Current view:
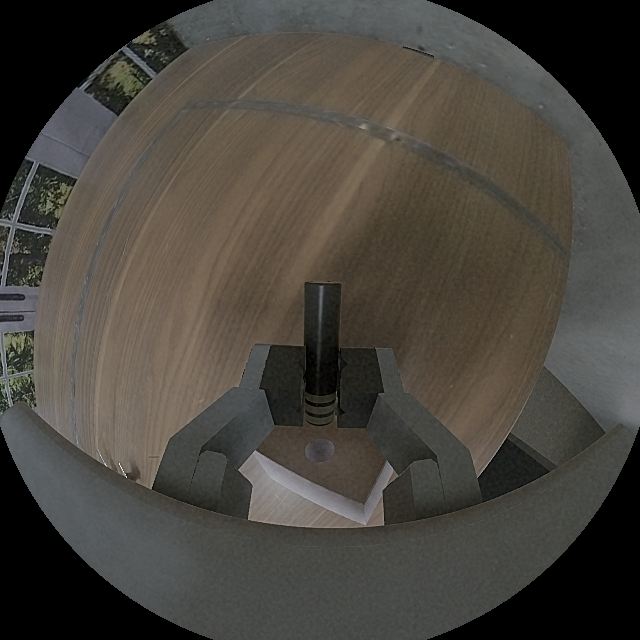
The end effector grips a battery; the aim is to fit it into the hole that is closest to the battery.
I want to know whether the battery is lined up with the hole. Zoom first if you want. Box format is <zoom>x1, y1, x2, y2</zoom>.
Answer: <zoom>230, 330, 410, 510</zoom>
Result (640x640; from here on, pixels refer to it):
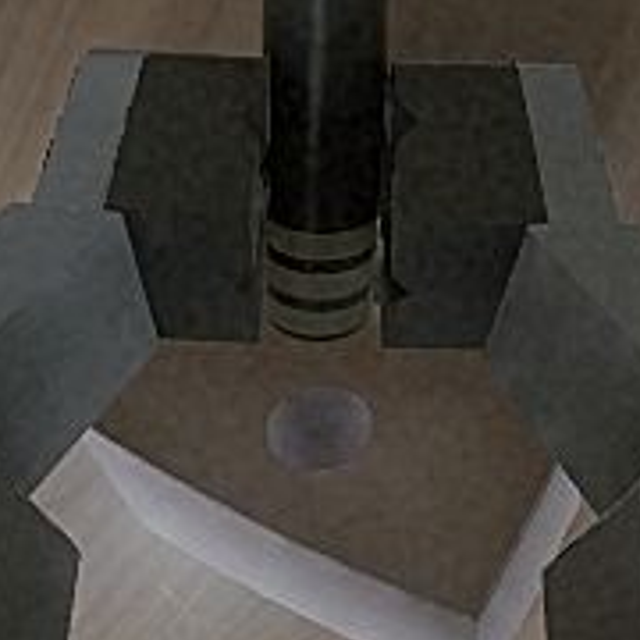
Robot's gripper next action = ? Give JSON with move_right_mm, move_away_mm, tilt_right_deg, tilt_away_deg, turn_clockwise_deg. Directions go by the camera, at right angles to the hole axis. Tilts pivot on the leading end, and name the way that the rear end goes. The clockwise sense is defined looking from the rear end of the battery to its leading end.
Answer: {"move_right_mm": -2.9, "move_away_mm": -1.7, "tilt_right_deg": -13, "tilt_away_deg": -9, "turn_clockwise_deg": 0}
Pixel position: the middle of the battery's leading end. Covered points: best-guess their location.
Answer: (316, 318)
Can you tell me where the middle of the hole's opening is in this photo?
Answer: (318, 427)
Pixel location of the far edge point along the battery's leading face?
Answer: (304, 287)
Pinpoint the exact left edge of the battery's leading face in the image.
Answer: (262, 323)
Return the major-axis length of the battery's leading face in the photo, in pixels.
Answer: 109 px
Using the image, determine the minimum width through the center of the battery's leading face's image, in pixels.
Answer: 66 px
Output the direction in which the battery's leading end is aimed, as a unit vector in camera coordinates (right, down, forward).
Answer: [-0.03, 0.97, 0.24]
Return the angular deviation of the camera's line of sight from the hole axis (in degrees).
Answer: 34°
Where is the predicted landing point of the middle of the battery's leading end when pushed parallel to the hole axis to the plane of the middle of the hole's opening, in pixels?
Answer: (341, 407)
